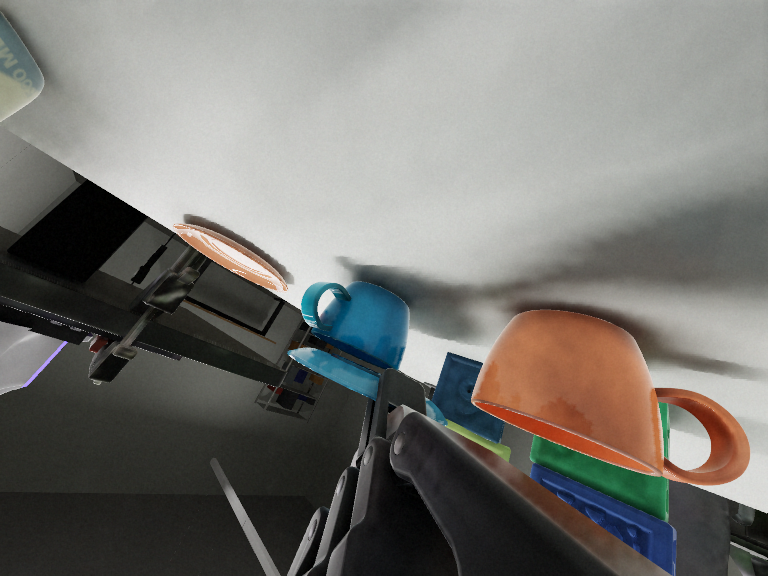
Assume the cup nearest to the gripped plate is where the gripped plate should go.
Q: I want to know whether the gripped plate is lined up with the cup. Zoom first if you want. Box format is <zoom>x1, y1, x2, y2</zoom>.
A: <zoom>300, 230, 560, 490</zoom>
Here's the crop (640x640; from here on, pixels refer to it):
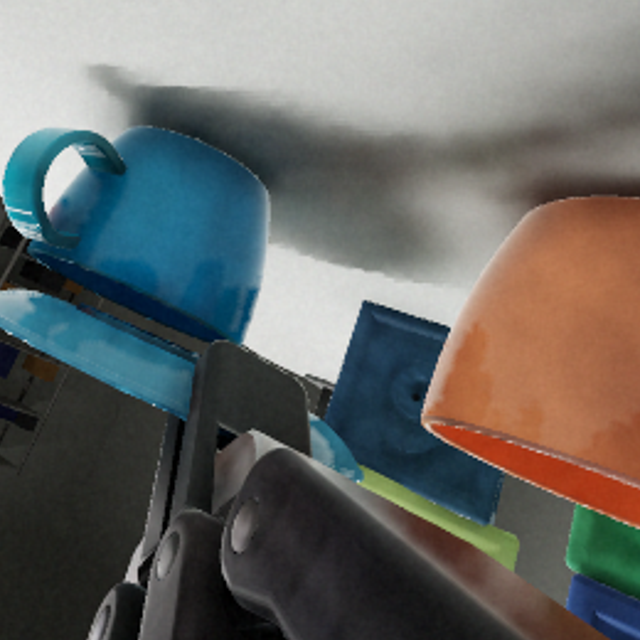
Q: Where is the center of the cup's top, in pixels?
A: [132, 302]
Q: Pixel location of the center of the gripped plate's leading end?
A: [178, 346]
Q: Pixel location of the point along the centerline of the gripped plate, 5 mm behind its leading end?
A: [170, 366]
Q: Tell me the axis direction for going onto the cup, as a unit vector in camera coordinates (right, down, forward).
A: [0.40, -0.85, 0.34]
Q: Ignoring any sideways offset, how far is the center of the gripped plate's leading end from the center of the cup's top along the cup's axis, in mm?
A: 5.2 mm
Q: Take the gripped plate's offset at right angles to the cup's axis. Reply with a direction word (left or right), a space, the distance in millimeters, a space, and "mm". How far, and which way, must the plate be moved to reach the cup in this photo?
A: left 14.8 mm
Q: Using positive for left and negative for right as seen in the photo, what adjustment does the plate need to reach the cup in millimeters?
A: +14.8 mm
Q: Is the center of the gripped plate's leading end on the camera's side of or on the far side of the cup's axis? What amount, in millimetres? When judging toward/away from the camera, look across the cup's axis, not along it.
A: Hard to tell from this view: somewhere between 20.0 mm to the camera's side and 6.0 mm to the far side. I'd look again from closer, or from another side.
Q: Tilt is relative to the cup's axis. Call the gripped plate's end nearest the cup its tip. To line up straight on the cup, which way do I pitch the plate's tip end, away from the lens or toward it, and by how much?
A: Away from the lens, 4°
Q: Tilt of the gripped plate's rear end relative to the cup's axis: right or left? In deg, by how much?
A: right, 1°
